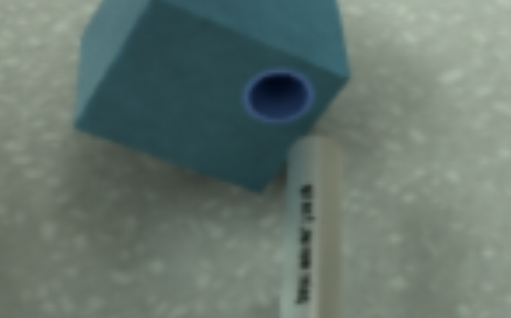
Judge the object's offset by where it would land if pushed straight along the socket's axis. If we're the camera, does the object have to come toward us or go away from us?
away from us
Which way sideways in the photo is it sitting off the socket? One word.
right
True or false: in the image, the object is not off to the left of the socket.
True
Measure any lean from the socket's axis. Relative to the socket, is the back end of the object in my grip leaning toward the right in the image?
No
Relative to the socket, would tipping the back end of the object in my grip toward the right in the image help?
Yes
